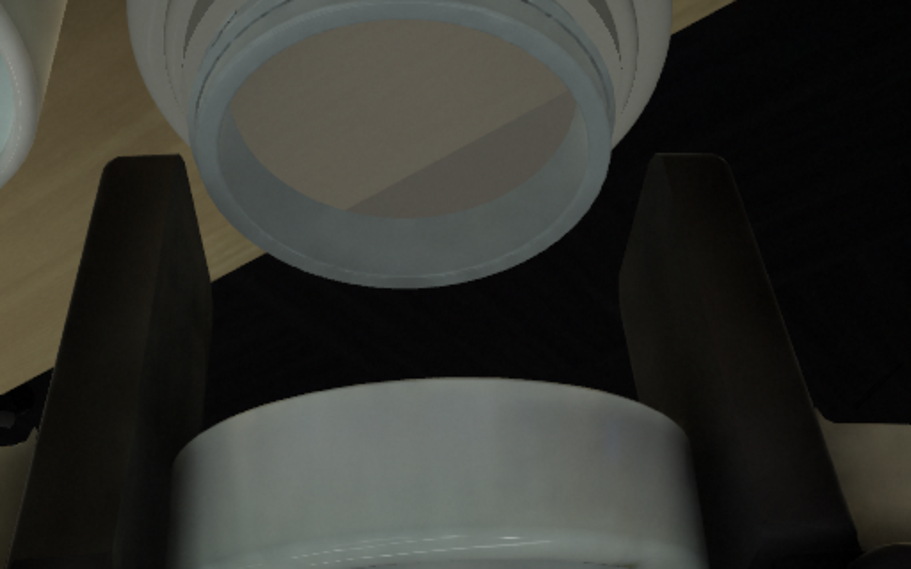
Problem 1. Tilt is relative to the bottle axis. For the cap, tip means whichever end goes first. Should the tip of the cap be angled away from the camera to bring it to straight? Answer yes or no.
yes
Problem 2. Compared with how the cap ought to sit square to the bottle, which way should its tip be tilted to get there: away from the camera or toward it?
Away from the camera
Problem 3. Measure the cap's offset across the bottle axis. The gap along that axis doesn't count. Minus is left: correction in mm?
-2 mm
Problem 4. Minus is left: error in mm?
2 mm
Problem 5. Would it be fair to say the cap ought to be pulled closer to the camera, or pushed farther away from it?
pulled
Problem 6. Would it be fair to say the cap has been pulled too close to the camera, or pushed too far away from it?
pushed
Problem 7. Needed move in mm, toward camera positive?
12 mm
